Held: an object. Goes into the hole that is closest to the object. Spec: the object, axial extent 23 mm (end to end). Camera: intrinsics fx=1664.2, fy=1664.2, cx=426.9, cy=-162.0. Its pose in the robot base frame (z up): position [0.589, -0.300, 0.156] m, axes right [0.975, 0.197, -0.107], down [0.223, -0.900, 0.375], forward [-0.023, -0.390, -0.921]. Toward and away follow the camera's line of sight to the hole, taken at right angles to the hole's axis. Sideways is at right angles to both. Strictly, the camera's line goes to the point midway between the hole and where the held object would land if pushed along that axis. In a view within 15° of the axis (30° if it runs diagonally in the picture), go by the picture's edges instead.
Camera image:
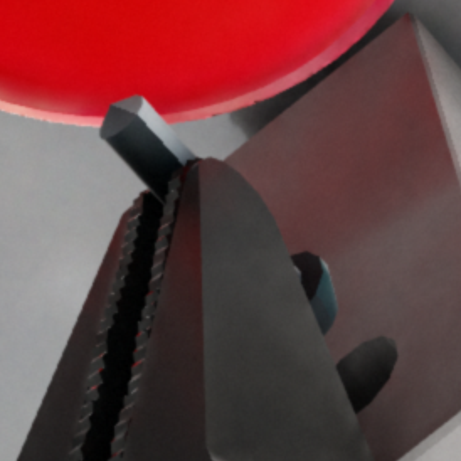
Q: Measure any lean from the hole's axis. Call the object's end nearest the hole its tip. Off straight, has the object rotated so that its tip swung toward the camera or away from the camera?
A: Away from the camera
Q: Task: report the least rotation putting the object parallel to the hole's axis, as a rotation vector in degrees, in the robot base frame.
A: [-2, -3, 3]
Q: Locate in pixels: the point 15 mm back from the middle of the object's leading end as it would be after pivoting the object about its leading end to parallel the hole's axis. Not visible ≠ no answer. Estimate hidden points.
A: (174, 179)
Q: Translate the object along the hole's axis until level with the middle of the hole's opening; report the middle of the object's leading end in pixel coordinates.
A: (359, 377)
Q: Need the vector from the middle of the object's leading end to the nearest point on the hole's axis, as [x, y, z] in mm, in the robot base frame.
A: [-0.3, -0.4, 0.1]
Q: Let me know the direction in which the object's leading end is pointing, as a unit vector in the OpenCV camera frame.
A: [0.58, 0.75, 0.31]
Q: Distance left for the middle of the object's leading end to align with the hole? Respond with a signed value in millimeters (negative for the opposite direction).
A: 0
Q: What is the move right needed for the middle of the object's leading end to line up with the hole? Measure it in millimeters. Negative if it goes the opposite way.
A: 0
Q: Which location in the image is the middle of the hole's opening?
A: (354, 380)
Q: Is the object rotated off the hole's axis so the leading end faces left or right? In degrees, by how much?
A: 1° left
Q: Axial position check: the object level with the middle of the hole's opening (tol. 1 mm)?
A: No
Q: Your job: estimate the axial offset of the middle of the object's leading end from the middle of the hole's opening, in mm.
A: 5
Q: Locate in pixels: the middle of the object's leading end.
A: (313, 327)
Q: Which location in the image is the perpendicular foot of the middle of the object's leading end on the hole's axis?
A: (308, 331)
